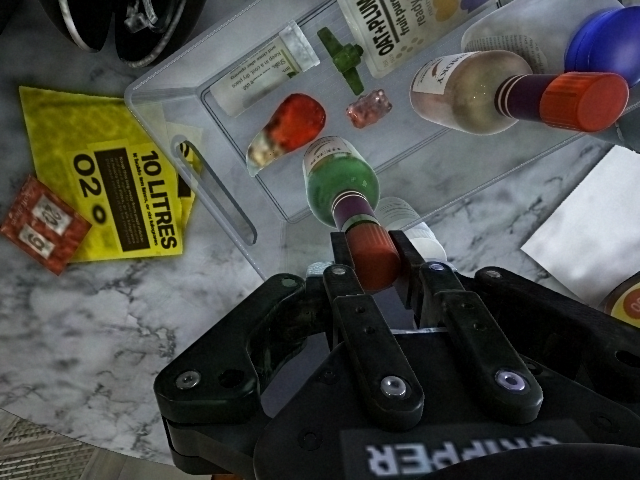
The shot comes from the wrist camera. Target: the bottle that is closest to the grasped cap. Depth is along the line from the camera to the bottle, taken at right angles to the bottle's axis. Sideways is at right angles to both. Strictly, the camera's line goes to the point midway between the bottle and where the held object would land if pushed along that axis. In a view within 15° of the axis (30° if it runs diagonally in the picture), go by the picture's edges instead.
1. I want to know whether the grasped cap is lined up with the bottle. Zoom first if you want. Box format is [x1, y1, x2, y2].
[310, 190, 410, 290]
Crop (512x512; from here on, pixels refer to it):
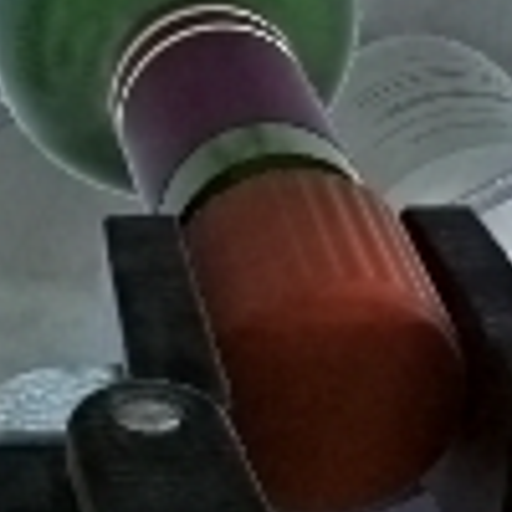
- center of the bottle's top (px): (275, 253)
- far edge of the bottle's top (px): (313, 339)
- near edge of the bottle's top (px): (235, 162)
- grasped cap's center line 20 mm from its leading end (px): (328, 397)
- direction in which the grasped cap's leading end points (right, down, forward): [-0.06, -0.47, 0.88]
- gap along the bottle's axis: 3 mm
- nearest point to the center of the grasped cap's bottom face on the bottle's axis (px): (280, 265)
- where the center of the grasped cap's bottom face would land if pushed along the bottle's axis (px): (282, 270)
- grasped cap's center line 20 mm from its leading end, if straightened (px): (332, 385)
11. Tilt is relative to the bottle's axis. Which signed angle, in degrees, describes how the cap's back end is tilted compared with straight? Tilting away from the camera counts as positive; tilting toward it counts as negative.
+3°
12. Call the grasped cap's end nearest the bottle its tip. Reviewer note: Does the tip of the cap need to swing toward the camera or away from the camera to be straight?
The tip needs to swing 3° away from the camera.
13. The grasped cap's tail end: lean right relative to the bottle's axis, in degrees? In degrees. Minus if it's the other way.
-2
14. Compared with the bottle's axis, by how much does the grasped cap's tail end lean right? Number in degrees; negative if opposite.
-2
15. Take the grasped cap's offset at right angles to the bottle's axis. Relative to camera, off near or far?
Far
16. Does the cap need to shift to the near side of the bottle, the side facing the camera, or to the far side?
near
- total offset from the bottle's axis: 2 mm
